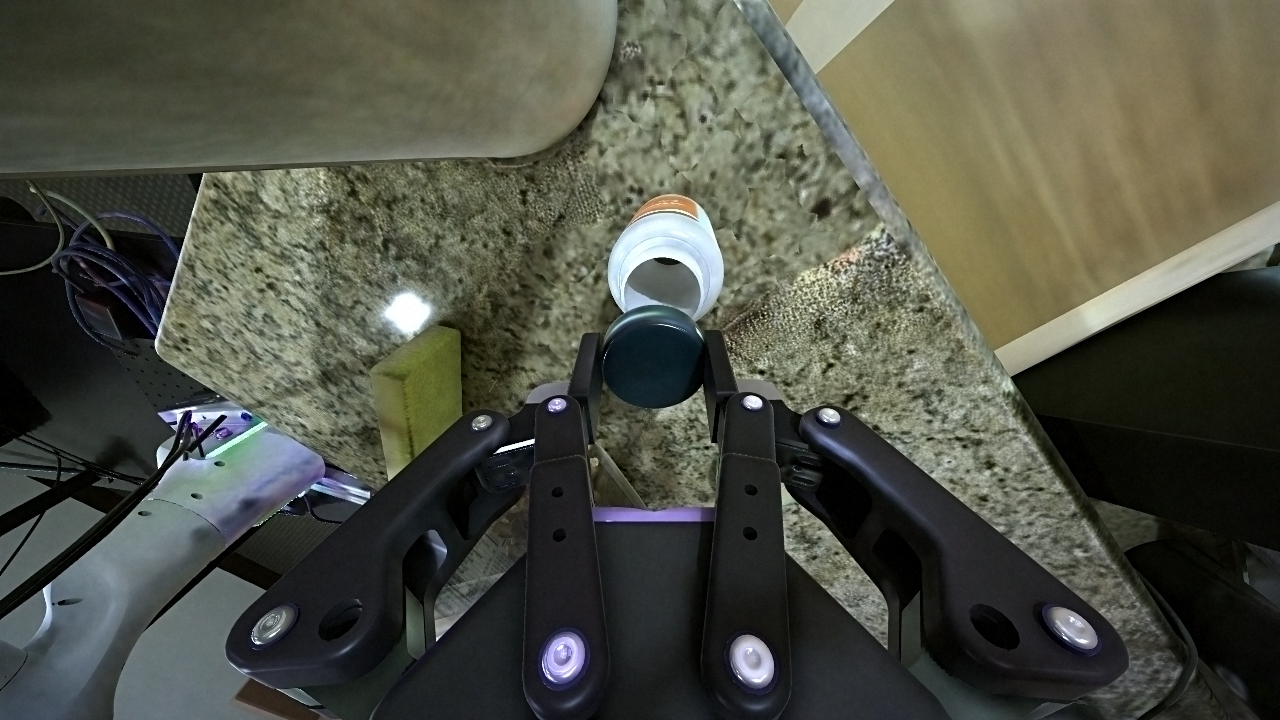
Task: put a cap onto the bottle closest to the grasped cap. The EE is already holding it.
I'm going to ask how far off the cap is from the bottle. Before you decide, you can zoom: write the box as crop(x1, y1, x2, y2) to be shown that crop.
crop(500, 170, 800, 470)
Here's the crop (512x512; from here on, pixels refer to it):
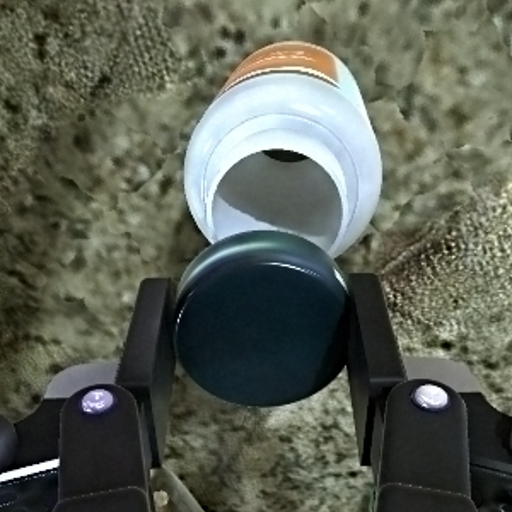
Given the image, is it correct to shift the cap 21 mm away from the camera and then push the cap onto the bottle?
No. That move goes the wrong way. Tilt the cap's tail end 6.6° left and 3.7° toward the camera, pivoting on its leading end. Shift the cap 21 mm toward the camera. Then push it straight on.
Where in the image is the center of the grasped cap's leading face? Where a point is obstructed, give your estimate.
[262, 307]
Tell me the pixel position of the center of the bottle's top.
[276, 214]
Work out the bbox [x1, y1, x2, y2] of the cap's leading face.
[175, 229, 348, 374]
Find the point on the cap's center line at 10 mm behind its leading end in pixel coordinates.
[263, 332]
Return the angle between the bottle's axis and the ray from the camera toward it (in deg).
20.2°
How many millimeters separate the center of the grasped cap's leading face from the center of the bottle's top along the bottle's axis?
5 mm
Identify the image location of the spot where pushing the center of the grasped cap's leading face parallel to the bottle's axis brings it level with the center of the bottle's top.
[263, 297]
